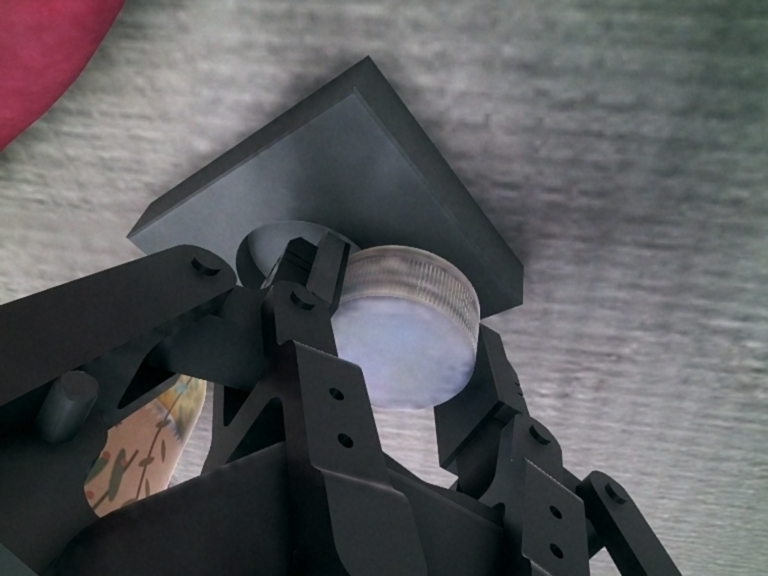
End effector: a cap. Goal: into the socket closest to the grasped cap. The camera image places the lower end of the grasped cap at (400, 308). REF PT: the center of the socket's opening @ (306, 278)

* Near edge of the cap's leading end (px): (422, 248)
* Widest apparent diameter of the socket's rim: 148 px
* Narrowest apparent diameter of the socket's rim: 102 px
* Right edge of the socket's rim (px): (377, 299)
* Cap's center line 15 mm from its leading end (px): (392, 350)
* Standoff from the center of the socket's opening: 12 mm
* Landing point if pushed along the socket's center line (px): (407, 276)
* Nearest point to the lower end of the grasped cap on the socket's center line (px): (295, 309)
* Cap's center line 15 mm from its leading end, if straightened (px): (391, 352)
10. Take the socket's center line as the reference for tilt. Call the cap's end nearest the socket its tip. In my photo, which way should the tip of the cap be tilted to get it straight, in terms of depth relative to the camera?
Toward the camera
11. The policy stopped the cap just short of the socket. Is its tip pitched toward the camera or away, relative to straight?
Its tip is pitched away from the camera.
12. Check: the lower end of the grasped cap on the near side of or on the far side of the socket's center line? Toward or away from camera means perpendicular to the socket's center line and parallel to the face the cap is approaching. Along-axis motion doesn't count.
Near side
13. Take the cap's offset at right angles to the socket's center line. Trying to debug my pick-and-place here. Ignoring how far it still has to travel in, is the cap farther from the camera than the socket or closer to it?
Closer
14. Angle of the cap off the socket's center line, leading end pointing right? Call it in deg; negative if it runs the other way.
0
